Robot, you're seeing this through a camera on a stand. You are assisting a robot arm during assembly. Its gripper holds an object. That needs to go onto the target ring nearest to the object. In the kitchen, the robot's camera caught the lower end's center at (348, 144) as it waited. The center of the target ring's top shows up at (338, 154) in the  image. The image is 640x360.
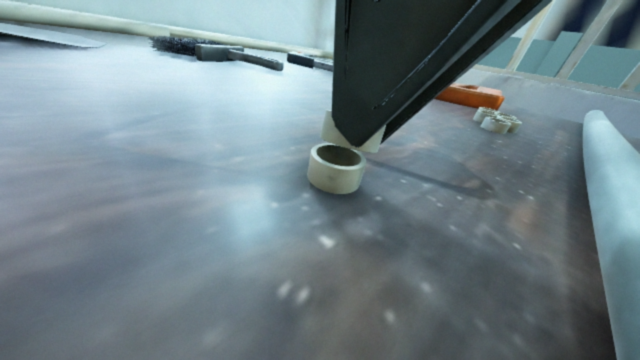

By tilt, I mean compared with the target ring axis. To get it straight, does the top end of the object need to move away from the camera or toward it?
Toward

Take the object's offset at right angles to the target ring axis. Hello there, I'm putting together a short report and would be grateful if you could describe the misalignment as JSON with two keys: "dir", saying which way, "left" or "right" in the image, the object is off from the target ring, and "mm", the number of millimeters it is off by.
{"dir": "right", "mm": 2}

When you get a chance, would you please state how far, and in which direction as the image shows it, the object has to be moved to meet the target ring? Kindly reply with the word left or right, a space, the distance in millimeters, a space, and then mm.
left 2 mm

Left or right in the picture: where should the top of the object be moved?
Left

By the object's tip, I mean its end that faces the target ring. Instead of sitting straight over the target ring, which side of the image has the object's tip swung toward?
Left

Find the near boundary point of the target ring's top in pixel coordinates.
(335, 167)

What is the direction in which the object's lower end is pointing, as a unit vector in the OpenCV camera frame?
[-0.24, 0.92, 0.30]

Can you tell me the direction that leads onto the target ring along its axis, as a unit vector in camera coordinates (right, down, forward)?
[-0.16, 0.83, 0.53]

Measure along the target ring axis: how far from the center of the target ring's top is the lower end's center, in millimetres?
5 mm

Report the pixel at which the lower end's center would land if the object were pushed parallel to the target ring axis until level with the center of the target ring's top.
(344, 157)
